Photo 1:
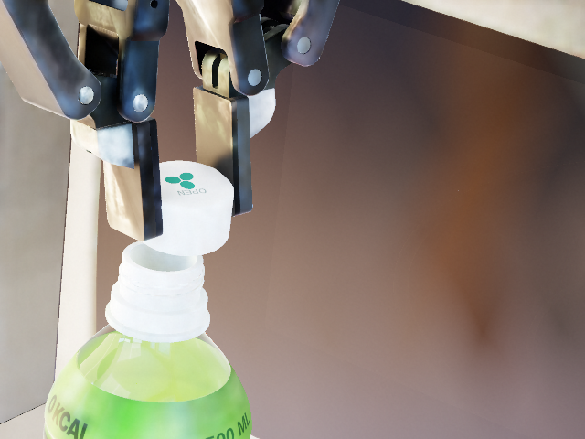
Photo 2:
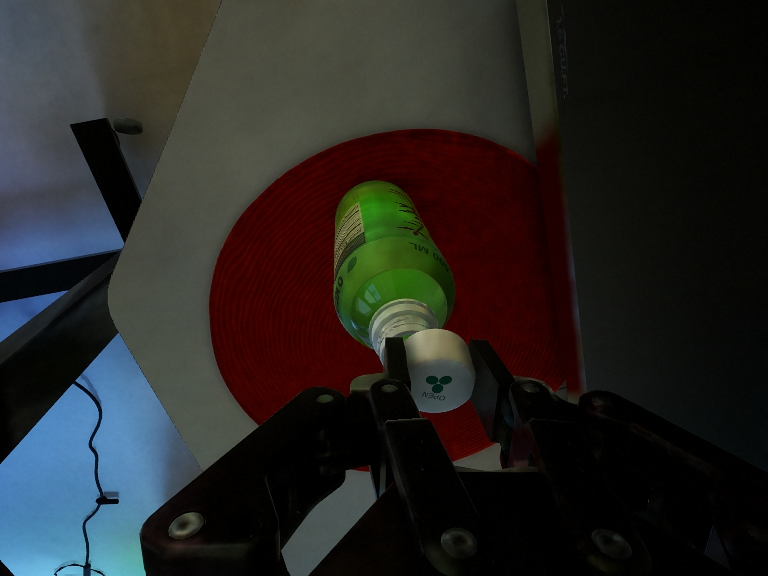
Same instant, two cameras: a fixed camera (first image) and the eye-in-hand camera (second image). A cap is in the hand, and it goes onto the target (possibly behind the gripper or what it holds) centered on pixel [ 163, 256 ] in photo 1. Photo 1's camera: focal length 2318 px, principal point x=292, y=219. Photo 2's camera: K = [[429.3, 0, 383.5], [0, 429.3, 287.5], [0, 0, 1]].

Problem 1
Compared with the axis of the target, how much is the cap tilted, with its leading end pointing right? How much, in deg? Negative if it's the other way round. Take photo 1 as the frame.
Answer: -1

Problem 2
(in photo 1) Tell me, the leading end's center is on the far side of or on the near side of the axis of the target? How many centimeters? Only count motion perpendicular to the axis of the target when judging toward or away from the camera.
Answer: Far side, 0.74 cm

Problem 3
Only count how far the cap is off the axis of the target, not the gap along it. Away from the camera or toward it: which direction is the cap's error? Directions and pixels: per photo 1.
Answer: Away from the camera.

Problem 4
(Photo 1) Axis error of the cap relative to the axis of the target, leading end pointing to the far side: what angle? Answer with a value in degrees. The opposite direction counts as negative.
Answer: 7

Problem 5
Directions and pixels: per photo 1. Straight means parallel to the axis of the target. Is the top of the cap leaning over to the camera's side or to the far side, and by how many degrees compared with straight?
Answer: To the camera's side, 7 degrees.

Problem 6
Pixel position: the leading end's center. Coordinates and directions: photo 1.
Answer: x=180, y=231

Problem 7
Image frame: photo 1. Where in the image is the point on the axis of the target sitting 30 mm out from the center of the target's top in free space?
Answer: x=171, y=167

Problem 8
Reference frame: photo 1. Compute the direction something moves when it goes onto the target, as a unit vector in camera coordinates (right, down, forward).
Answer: [-0.10, 0.91, 0.41]

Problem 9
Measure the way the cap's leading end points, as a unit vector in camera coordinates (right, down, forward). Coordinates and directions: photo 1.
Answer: [-0.12, 0.84, 0.52]

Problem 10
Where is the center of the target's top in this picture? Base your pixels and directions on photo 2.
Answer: x=410, y=355

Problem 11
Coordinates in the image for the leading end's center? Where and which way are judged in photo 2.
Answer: x=432, y=356

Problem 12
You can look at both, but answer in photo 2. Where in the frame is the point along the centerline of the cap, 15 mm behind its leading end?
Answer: x=437, y=382

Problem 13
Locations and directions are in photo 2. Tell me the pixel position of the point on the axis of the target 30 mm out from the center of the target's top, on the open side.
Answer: x=422, y=403

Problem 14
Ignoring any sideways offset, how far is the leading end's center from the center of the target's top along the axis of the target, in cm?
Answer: 0.55 cm

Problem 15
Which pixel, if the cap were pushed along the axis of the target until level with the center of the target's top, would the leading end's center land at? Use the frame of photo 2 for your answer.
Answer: x=429, y=348

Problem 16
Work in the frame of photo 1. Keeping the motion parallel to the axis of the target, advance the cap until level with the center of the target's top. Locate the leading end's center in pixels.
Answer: x=179, y=247
